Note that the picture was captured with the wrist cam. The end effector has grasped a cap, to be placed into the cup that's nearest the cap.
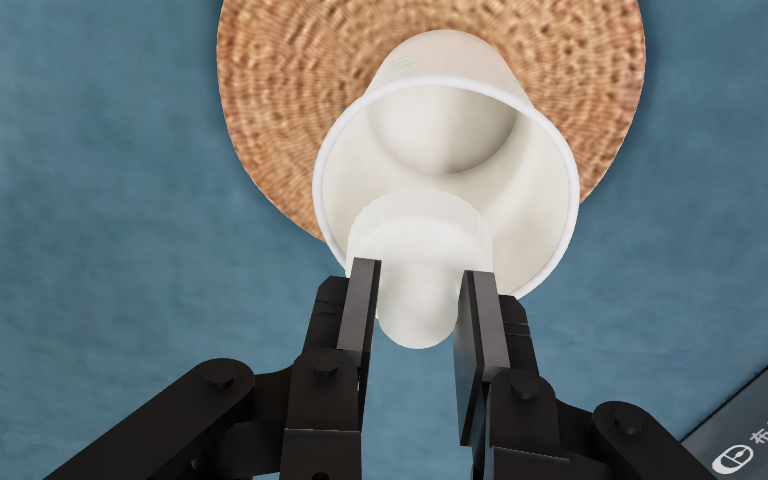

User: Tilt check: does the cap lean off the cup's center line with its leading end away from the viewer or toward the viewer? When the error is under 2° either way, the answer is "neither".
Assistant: toward
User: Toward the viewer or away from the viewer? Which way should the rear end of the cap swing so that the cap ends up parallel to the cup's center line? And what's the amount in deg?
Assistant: toward, 7°
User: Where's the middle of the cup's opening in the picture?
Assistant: (442, 208)
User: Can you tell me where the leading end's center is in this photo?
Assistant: (419, 247)
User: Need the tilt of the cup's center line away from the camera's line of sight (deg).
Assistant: 28°
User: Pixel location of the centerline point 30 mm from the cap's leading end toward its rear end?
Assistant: (416, 324)
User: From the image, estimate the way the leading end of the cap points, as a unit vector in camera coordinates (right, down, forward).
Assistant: [0.06, -0.60, 0.80]
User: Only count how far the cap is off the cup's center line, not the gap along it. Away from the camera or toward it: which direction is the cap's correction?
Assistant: Toward the camera.
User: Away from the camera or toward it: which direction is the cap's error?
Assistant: Away from the camera.
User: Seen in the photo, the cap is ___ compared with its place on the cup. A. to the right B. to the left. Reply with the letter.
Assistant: B
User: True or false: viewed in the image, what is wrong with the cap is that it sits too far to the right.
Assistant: False
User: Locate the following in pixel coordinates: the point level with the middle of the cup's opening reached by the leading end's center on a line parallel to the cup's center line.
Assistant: (420, 235)
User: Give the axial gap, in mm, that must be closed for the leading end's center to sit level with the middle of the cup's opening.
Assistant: 6 mm
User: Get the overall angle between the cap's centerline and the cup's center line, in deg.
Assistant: 7°
